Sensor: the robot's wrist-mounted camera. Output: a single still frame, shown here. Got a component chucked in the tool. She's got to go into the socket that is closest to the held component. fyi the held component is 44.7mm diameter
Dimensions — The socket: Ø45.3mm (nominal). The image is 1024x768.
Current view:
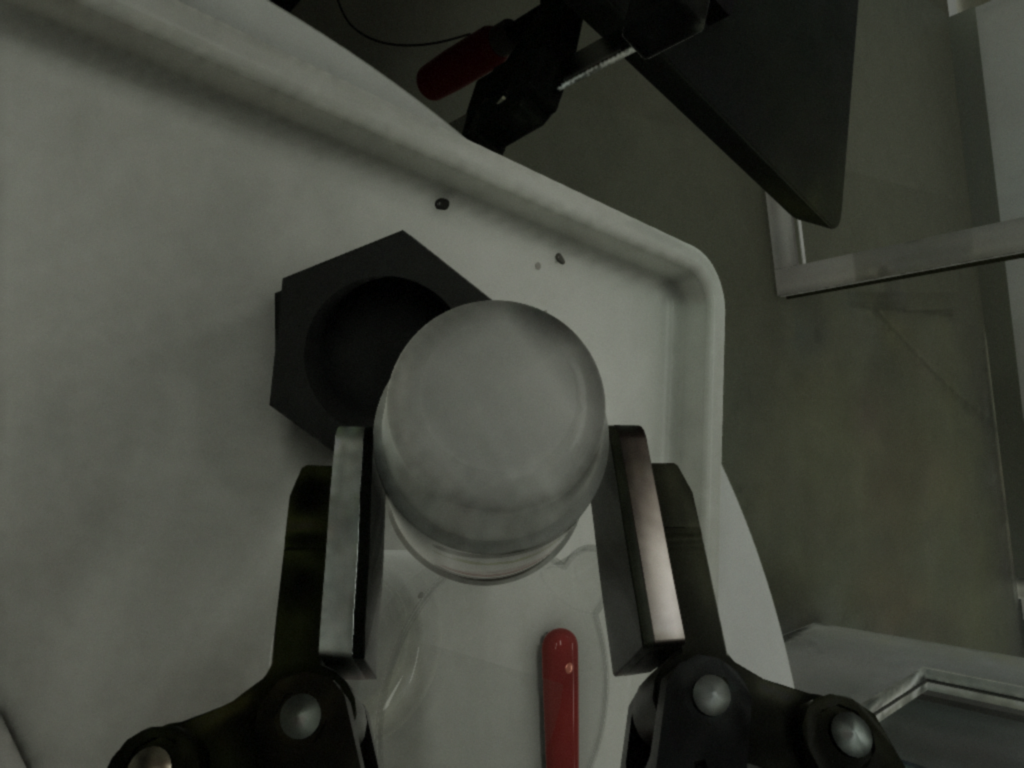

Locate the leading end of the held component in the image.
[484, 483]

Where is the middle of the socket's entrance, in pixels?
[386, 358]

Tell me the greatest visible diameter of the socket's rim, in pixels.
165 px

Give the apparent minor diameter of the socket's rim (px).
160 px

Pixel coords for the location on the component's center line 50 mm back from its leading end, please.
[492, 430]

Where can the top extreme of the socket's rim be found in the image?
[384, 275]

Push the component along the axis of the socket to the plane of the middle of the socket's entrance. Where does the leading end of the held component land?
[483, 441]

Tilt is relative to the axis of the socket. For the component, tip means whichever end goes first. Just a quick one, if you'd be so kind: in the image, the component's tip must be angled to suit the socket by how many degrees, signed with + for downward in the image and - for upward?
-25°

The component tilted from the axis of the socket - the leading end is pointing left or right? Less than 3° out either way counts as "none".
none

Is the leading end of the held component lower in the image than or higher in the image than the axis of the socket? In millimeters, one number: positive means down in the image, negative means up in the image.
24.0

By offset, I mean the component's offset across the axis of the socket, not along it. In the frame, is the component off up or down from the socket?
down

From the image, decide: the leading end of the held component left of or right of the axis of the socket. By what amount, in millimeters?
Right, 27.0 mm
